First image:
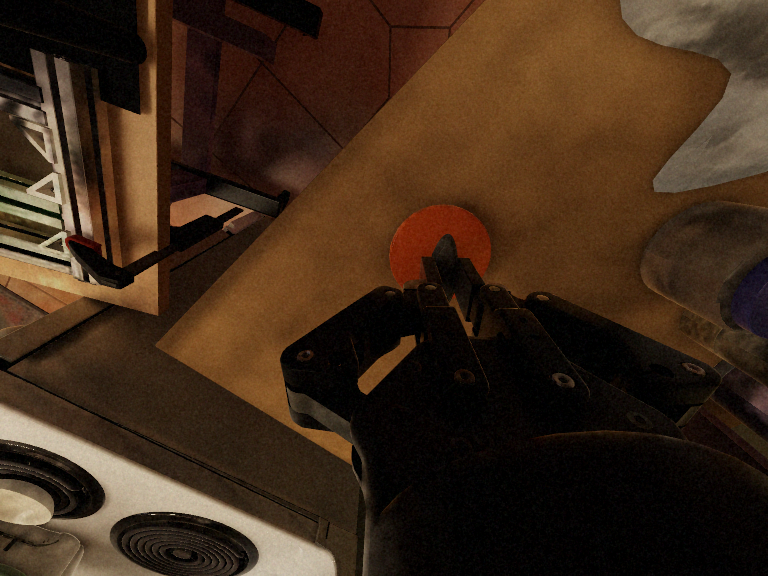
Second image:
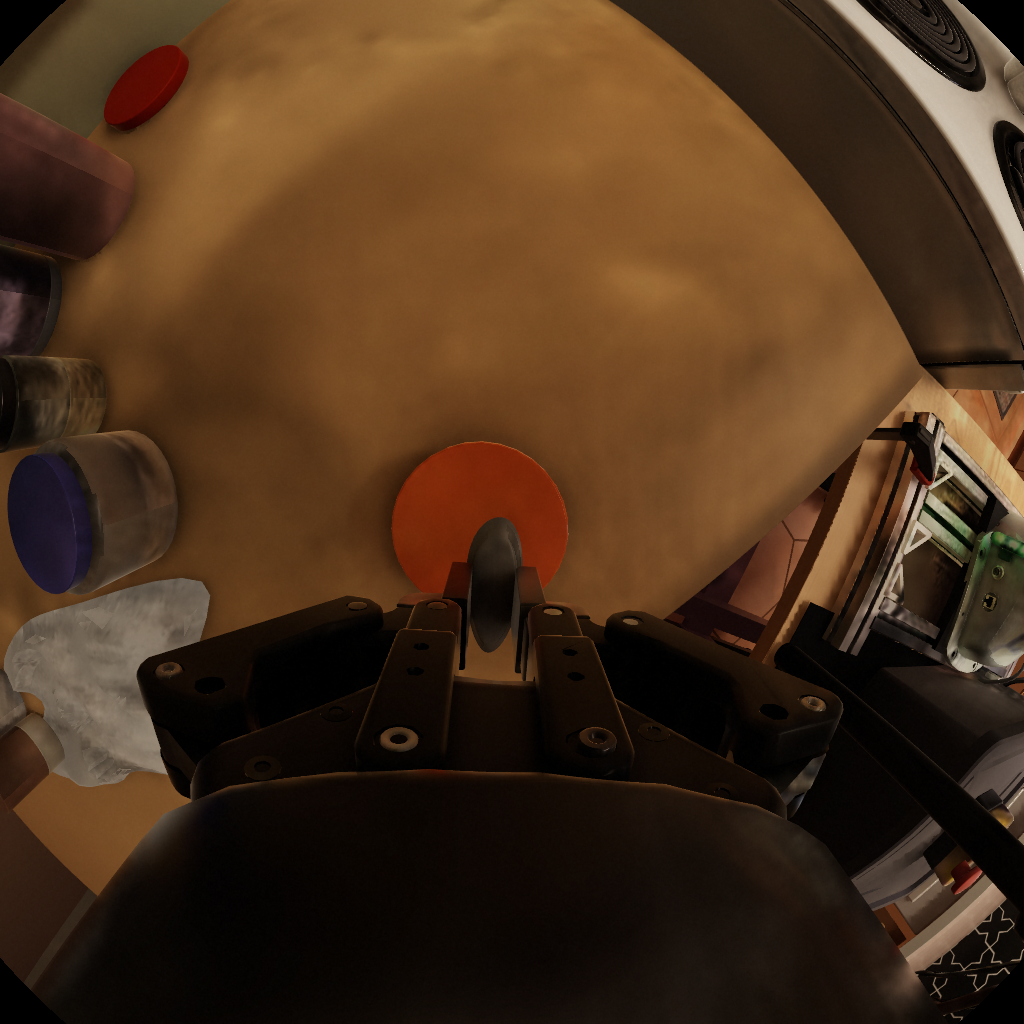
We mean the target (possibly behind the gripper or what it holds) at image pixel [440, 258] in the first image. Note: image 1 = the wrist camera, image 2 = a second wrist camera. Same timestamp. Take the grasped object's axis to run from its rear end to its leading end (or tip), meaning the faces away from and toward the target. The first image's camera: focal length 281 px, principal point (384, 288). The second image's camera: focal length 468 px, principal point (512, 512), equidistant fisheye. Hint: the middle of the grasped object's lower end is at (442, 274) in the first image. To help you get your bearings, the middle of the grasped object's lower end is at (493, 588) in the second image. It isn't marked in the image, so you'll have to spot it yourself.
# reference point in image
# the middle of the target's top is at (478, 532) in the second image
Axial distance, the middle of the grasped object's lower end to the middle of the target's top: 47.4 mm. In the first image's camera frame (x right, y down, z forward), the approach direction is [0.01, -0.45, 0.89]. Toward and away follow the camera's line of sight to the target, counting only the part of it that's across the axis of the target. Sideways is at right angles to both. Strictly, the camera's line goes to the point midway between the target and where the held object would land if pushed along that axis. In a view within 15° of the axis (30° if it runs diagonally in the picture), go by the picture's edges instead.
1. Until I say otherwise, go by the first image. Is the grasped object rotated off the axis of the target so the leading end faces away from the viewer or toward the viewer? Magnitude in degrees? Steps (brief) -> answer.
Leading end at (442, 274)
10 mm back along its center line: (444, 281)
If it were straight, that would be at (445, 281)
The difference has a component of 0.4 px toward the viewer
At about 1.53 px/mm, that's 0.4 / 1.53 = 0.3 mm
Its rear end leans asin(0.3 / 10) = 2° that way, so its leading end points away from the viewer
Answer: Away, 2°

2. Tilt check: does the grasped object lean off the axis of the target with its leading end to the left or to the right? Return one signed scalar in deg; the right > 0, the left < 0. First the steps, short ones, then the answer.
Leading end at (442, 274)
10 mm back along its center line: (444, 281)
If it were straight, that would be at (445, 281)
The difference has a component of 0.0 px to the right
At about 1.77 px/mm, that's 0.0 / 1.77 = 0.0 mm
Its rear end leans asin(0.0 / 10) = 0° that way
Answer: 0

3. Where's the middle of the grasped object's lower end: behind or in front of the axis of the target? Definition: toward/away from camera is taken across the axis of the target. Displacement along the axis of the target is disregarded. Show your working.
The first image: leading end at (442, 274), target at (440, 258)
The second image: leading end at (493, 588), target at (478, 532)
Let g be the gap along the axis, d the offset away from the first image's camera, and s the offset to the right in the first image
s ≈ -3.5 mm
In the first image it looks 9.4 mm out along the axis: 0.4 g + 0.92 d + 0.02 s = 9.4
In the second image it looks 17.6 mm out along the axis: 0.25 g - 0.77 d + 0.59 s = 17.6
Solving: g = 47.2 mm, d = -10.2 mm
Answer: In front
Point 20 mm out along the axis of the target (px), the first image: (445, 268)
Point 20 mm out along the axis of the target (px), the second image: (476, 545)
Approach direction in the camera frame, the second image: [-0.01, -0.20, 0.98]
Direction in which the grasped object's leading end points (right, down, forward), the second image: [-0.02, -0.22, 0.97]
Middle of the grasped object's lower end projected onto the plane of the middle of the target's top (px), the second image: (496, 549)
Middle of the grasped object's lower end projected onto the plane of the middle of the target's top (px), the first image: (430, 248)

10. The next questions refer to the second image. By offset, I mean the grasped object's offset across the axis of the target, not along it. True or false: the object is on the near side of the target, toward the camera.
False
